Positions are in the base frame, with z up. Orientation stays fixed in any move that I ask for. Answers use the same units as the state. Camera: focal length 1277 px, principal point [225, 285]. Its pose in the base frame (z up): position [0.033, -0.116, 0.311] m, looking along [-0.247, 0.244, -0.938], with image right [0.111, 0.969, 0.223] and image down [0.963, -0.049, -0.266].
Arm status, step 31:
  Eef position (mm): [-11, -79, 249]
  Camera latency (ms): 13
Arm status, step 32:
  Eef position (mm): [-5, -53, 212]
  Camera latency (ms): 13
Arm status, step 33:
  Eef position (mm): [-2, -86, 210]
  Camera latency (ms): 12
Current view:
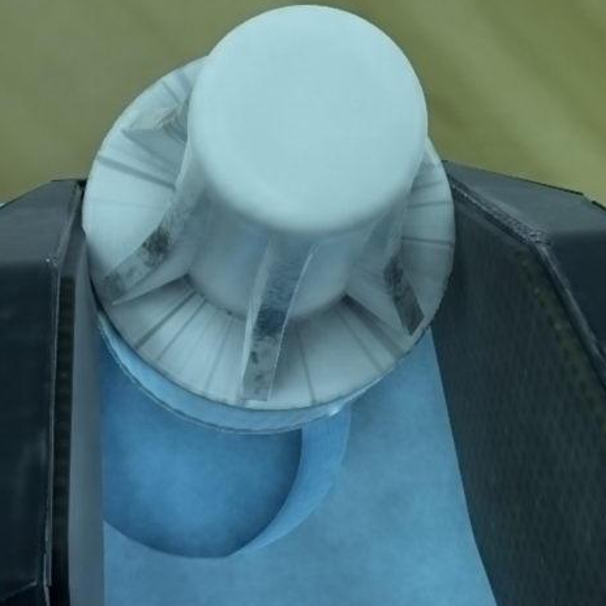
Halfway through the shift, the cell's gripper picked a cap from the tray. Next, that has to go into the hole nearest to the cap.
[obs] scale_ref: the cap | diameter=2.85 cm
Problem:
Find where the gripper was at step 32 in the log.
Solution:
[-5, -53, 212]

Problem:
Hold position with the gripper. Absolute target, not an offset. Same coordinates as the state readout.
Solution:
[-2, -86, 210]
